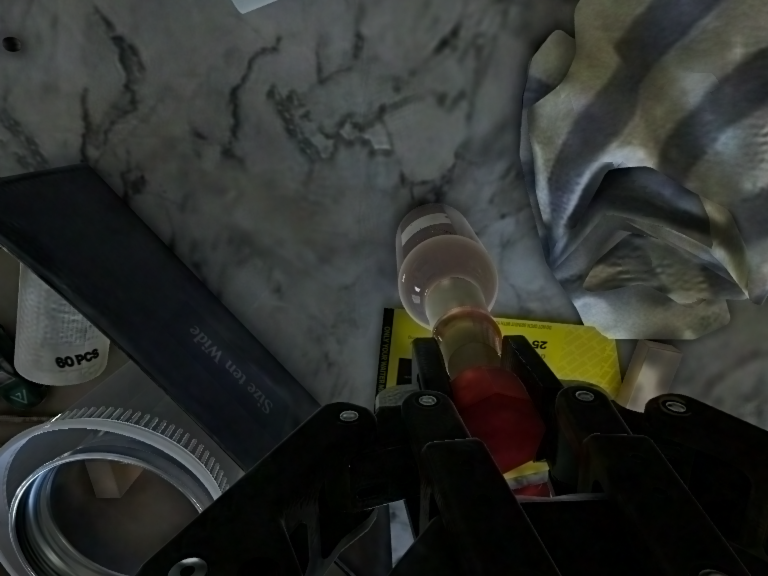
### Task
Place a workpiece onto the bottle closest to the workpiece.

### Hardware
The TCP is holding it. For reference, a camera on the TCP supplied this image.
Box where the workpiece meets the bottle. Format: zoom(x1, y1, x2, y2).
zoom(370, 280, 590, 500)
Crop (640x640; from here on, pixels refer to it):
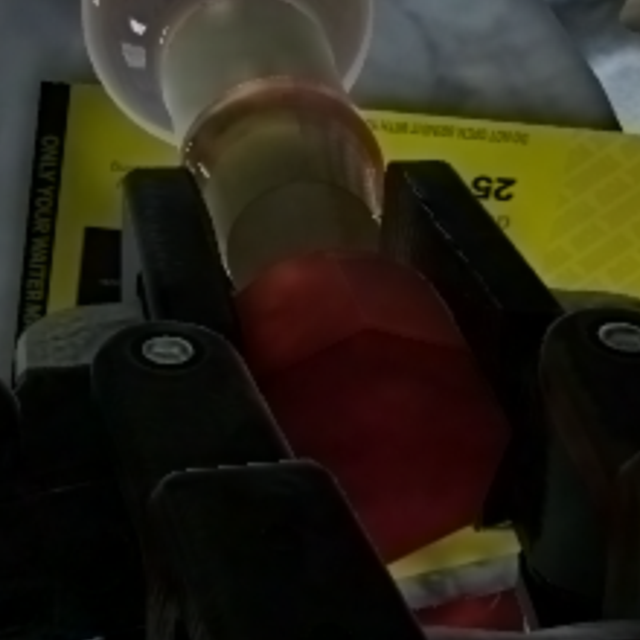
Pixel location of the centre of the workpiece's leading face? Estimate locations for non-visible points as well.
(333, 361)
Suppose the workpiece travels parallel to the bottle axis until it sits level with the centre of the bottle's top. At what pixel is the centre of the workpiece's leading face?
(282, 202)
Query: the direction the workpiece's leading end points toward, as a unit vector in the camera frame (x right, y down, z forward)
[-0.05, -0.32, 0.95]
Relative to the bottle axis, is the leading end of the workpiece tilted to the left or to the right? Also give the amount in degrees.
4° left
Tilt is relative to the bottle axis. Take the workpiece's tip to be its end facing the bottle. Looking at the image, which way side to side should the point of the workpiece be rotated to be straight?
Right
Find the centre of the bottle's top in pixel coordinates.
(304, 252)
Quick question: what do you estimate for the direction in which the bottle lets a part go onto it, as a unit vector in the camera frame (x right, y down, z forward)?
[0.01, -0.33, 0.94]
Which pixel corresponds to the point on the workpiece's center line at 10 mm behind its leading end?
(359, 421)
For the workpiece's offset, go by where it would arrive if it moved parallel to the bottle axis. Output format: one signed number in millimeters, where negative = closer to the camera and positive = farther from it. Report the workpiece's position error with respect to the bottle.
-6.8
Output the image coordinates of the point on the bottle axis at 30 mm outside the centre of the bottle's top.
(350, 395)
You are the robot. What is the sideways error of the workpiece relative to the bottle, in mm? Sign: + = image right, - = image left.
-0.6 mm
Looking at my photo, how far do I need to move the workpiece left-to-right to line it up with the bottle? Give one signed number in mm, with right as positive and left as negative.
+0.6 mm
